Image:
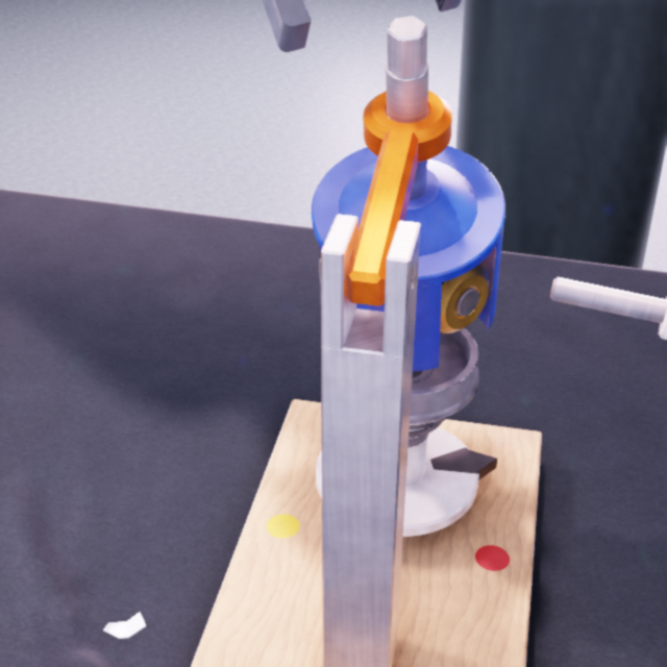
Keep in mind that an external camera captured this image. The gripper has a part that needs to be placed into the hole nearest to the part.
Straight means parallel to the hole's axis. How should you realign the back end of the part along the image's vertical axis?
Tilt it up
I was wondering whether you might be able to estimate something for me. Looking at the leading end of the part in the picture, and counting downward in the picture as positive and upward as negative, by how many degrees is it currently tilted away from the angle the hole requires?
-5.4°
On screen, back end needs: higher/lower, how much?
Higher, 5.4°
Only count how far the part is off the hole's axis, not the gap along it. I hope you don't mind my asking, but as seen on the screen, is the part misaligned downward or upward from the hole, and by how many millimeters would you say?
Upward, 0.7 mm
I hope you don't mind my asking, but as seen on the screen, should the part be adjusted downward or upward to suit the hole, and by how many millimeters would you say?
Downward, 0.7 mm
